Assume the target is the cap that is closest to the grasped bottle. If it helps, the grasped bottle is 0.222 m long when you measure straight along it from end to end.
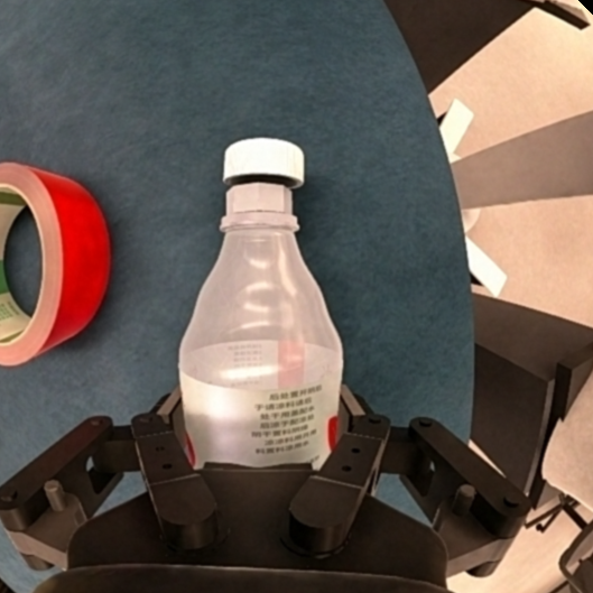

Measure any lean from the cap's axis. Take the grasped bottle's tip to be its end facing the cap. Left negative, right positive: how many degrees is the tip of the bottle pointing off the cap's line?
-2°

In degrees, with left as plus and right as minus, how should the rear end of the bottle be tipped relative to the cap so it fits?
+2°

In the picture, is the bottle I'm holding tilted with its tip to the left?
Yes

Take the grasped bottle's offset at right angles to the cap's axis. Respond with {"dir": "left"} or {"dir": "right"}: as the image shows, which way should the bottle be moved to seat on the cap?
{"dir": "right"}

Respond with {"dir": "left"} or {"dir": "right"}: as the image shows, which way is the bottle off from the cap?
{"dir": "left"}

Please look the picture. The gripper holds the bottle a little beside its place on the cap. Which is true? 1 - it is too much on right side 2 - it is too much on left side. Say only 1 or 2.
2

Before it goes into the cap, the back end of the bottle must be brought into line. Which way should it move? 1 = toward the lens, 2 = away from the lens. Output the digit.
2
